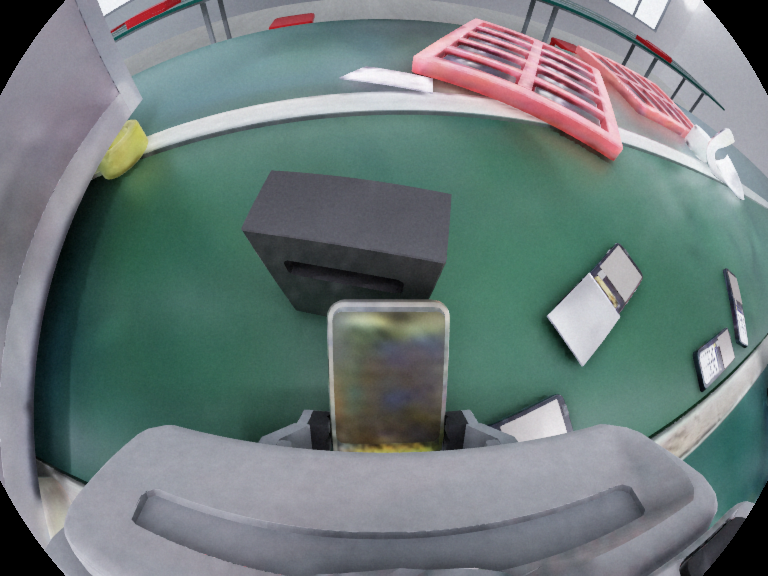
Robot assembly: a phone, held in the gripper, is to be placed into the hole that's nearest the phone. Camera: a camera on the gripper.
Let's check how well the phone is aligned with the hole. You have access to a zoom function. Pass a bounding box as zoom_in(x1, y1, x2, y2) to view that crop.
zoom_in(210, 90, 610, 490)
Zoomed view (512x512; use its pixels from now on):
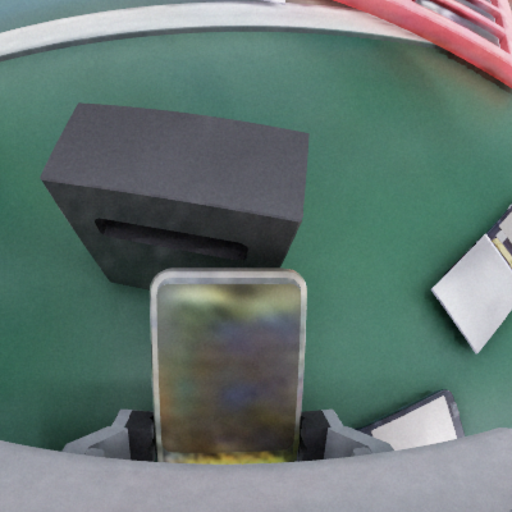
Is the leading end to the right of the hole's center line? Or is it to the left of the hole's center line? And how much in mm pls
right, 24 mm
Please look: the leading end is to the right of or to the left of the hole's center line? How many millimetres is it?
right, 24 mm
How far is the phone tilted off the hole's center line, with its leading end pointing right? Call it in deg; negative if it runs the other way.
-12.6
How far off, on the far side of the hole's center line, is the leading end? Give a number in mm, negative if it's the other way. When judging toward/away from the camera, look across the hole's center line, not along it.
-4
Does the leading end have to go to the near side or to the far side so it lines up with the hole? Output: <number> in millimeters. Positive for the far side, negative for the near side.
4
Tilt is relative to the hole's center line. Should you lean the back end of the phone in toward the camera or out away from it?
toward
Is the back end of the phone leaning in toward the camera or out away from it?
away
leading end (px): (228, 268)
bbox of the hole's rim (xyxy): [91, 216, 249, 261]
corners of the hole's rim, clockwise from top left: (91, 216), (249, 244), (245, 261), (102, 235)
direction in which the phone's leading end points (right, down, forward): [0.00, -1.00, -0.01]
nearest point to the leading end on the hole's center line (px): (164, 257)
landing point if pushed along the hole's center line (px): (232, 249)
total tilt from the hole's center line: 26.5°
